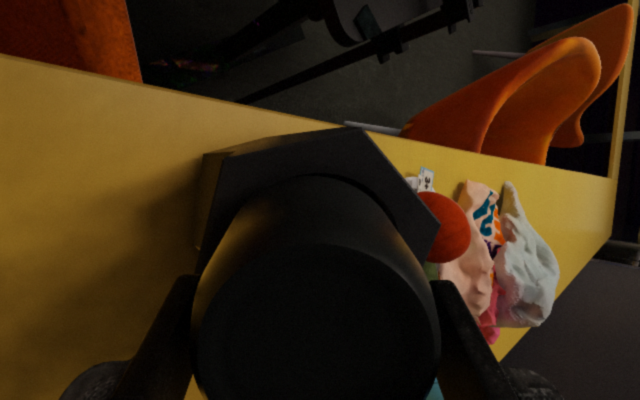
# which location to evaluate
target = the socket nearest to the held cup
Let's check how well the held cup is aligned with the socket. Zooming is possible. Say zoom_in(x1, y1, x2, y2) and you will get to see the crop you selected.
zoom_in(120, 10, 510, 400)
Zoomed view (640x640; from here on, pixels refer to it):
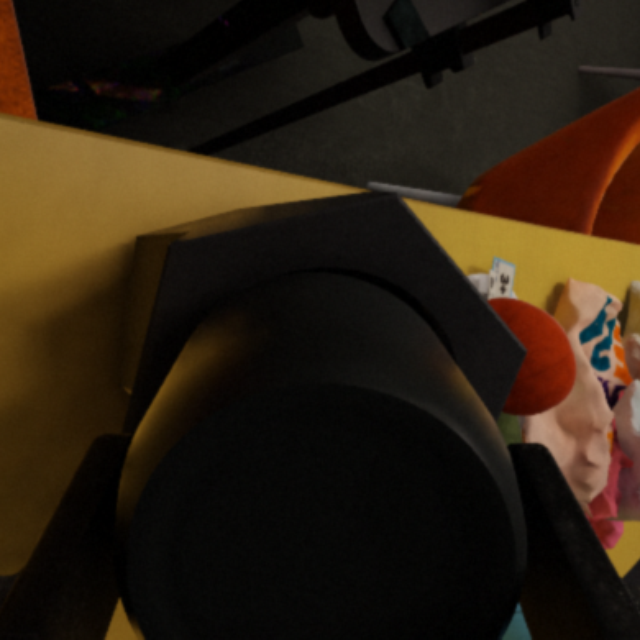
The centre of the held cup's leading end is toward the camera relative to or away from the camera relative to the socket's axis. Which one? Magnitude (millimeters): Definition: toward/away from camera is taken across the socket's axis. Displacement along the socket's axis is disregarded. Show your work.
Leading end at (315, 413), socket at (326, 400)
Gap along the axis ≈ 8.8 mm
Pushed straight in, it lands at (313, 400)
Its miss has a component of 2.8 px toward the camera
Scale that way ≈ 3.07 px/mm
Offset = 2.8 / 3.07 = 0.9 mm
So: Toward, 0.9 mm
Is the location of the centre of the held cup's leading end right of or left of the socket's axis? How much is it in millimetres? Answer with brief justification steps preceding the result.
Leading end at (315, 413), socket at (326, 400)
Gap along the axis ≈ 8.8 mm
Pushed straight in, it lands at (313, 400)
Its miss has a component of 13.1 px left
Scale that way ≈ 3.35 px/mm
Offset = 13.1 / 3.35 = 3.9 mm
So: Left, 3.9 mm
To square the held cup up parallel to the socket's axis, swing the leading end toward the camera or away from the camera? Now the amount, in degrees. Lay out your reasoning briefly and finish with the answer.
Leading end at (315, 413)
50 mm back along its center line: (317, 500)
If it were straight, that would be at (337, 537)
The difference has a component of 37.5 px toward the camera
At about 4.71 px/mm, that's 37.5 / 4.71 = 8.0 mm
Its rear end leans asin(8.0 / 50) = 9° that way, so its leading end points away from the camera
So: Toward, 9°
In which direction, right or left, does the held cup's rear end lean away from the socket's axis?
Left
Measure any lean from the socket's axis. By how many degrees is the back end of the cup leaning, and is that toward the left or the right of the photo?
3°, toward the left.
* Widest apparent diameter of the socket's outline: 274 px
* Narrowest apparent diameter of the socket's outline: 246 px
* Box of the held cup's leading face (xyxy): [169, 272, 459, 546]
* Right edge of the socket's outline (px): (459, 371)
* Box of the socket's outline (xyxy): [186, 267, 459, 515]
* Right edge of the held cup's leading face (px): (457, 384)
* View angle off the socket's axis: 26°
